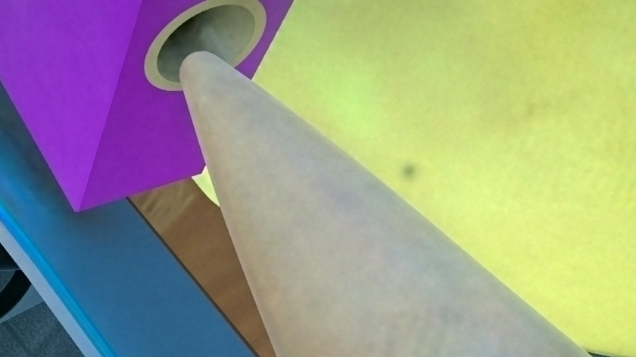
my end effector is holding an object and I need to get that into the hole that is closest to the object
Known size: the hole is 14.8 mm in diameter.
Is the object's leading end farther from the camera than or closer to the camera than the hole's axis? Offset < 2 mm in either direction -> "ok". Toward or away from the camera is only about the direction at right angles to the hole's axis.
closer

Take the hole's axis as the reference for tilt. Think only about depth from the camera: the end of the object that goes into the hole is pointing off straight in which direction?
Away from the camera

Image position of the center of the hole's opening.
(207, 45)

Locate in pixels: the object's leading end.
(192, 59)

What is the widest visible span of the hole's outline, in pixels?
110 px

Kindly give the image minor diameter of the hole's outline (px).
60 px

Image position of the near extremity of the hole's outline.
(190, 17)

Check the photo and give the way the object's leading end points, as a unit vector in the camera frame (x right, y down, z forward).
[-0.55, -0.76, 0.33]

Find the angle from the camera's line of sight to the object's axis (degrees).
52°

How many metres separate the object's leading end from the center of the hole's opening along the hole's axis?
0.0058 m

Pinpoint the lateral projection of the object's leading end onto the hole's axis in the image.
(229, 78)

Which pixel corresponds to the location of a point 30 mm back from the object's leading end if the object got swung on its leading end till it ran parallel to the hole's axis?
(329, 268)

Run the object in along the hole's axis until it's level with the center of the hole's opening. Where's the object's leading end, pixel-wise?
(168, 22)
